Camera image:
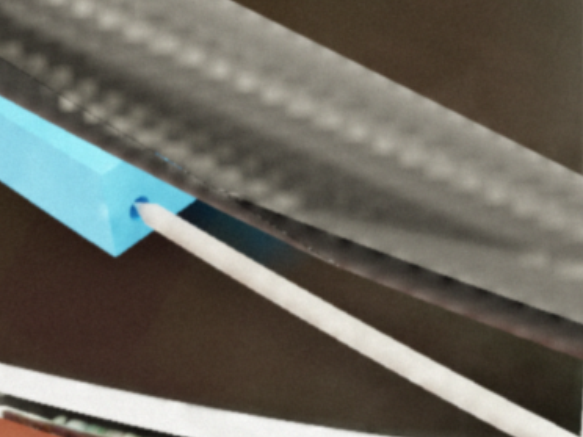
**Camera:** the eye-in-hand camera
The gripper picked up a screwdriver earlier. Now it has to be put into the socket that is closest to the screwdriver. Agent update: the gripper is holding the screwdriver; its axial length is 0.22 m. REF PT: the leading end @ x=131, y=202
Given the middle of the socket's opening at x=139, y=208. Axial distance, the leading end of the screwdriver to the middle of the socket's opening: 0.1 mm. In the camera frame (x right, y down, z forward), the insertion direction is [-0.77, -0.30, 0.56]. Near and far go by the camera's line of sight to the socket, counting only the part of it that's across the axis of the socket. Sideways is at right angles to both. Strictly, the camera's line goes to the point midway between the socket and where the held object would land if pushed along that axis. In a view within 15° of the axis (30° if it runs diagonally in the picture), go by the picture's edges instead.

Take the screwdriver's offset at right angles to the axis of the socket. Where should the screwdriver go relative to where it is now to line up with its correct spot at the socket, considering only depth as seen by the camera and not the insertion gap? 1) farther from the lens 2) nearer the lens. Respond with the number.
1
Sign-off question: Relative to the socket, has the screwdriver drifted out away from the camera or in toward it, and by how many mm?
In toward the camera, 3.5 mm
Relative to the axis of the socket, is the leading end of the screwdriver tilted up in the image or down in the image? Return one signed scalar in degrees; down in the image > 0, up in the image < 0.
-1
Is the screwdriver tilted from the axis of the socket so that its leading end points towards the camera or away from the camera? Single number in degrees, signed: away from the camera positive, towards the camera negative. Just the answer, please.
1
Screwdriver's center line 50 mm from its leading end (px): x=314, y=311
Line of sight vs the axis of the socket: 52°
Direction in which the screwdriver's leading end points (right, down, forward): [-0.76, -0.30, 0.57]
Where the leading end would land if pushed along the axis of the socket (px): x=131, y=201
